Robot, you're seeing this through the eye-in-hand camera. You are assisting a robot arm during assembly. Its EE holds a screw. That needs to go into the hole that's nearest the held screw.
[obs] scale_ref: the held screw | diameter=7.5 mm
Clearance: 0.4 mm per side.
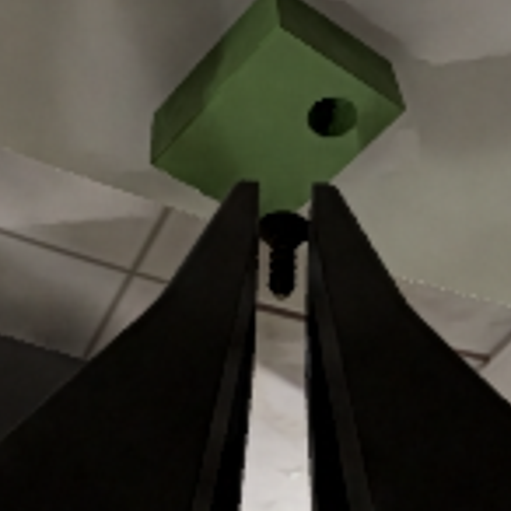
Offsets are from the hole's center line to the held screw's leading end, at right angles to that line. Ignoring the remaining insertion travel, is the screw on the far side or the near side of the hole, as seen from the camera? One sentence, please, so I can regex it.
It is on the near side.
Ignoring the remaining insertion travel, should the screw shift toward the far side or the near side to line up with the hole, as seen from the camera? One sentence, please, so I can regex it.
It should shift toward the far side.
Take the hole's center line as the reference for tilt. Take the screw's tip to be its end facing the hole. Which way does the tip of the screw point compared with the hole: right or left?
Right
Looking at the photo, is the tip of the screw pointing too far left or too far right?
It's pointing too far right.
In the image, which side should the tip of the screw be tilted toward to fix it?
Left
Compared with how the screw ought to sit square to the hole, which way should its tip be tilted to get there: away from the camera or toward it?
Away from the camera
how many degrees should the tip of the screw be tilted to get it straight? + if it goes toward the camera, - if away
-5°
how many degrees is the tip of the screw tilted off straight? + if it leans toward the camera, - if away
+5°
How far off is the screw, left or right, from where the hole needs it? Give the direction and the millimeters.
10 mm left
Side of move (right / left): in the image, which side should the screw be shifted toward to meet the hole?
Right
